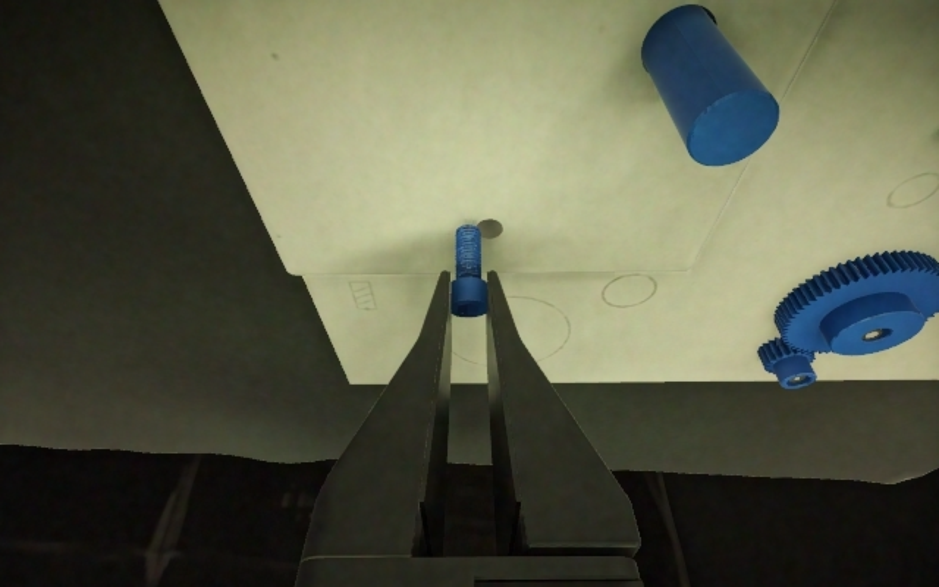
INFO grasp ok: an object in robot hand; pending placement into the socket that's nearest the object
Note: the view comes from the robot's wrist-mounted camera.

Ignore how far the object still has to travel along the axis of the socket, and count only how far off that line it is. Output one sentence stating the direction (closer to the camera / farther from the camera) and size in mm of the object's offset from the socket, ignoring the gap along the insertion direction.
The object is 1.3 mm closer to the camera.
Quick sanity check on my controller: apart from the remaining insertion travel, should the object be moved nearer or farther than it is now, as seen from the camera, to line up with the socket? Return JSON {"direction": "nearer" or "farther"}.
{"direction": "farther"}
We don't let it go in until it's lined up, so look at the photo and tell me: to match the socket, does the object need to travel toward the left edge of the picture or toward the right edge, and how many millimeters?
Toward the right edge, 7.1 mm
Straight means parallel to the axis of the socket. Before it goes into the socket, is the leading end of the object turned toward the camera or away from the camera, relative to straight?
toward
